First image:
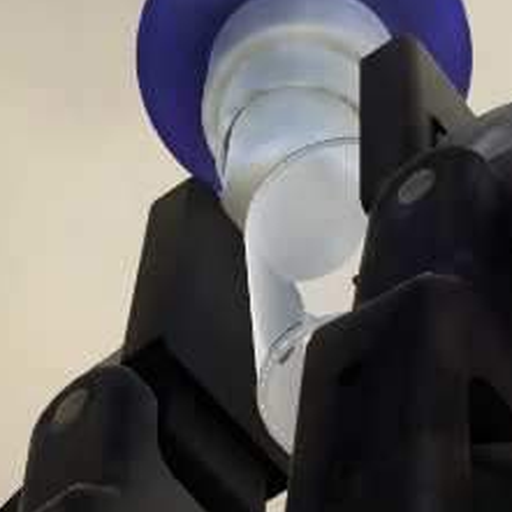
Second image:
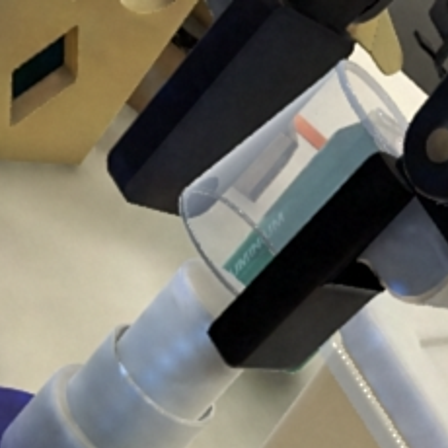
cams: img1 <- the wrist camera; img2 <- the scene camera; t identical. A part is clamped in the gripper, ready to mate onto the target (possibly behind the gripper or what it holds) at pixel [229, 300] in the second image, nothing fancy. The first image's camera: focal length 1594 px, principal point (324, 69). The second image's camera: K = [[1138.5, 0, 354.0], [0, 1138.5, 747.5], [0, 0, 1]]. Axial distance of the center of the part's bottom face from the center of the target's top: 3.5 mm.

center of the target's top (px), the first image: (293, 218)
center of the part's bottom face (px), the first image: (356, 234)
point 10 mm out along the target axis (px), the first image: (290, 257)
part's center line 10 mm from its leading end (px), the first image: (354, 280)
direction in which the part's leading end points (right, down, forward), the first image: [0.03, -0.41, 0.91]
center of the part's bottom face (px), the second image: (240, 257)
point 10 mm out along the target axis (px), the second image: (269, 255)
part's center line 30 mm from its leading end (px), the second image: (377, 122)
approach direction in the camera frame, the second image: [-0.68, 0.48, 0.56]
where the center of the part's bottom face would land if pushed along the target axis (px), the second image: (227, 273)
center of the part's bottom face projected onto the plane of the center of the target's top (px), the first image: (355, 221)

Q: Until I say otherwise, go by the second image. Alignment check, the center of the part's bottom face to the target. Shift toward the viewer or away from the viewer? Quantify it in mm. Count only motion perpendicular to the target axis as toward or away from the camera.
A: toward, 7 mm

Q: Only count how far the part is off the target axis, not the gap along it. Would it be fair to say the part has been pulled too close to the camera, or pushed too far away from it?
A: pushed

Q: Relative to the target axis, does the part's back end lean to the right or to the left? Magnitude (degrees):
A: right, 4 degrees

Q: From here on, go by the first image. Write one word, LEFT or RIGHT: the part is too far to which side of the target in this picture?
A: RIGHT

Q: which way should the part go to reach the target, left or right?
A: left

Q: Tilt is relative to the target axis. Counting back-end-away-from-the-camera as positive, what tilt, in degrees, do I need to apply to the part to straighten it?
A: -4 degrees
